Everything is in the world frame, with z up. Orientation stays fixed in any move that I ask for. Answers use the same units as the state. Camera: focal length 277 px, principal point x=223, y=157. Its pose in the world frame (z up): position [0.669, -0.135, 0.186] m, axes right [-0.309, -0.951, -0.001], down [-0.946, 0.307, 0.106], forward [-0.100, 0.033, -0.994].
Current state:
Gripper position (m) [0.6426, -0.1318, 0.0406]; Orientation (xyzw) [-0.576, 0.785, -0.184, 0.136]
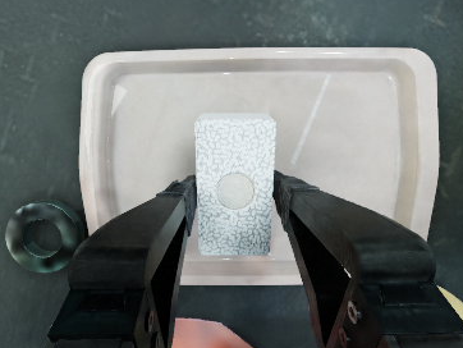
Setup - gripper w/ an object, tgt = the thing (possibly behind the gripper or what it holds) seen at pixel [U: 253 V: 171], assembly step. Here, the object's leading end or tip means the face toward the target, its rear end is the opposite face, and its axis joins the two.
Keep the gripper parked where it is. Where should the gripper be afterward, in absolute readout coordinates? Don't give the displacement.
[0.6426, -0.1318, 0.0406]
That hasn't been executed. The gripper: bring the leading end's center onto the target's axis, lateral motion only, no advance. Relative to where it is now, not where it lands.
[-0.0046, -0.0122, 0.0000]
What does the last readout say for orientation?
[-0.576, 0.785, -0.184, 0.136]
